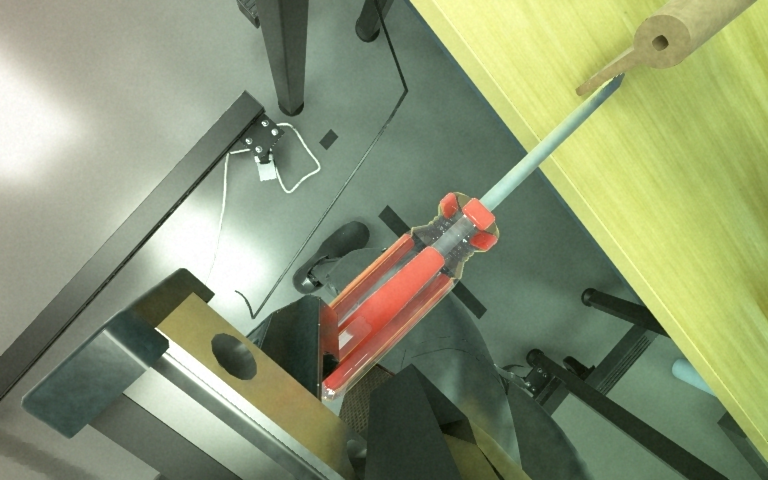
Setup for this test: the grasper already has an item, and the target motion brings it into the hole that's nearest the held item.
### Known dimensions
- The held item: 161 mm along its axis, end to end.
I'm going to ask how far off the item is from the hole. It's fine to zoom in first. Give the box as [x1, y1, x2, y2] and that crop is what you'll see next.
[580, 0, 720, 140]
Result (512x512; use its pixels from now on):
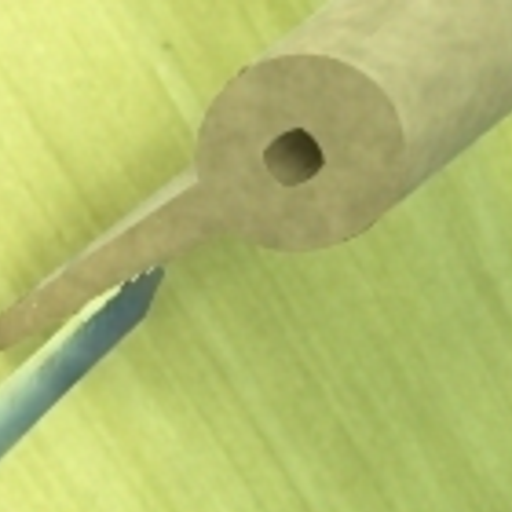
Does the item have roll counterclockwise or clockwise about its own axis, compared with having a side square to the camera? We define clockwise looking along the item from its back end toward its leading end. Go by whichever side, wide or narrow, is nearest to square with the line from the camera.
clockwise
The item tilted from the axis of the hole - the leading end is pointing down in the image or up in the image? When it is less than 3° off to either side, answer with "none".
up
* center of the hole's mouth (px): (293, 157)
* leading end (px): (157, 271)
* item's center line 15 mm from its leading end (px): (62, 361)
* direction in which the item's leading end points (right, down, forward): [0.73, -0.67, 0.12]
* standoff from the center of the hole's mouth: 20.7 mm
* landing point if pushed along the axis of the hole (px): (296, 160)
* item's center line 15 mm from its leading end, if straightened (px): (53, 353)
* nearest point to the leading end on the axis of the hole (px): (153, 268)
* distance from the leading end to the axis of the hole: 0.5 mm
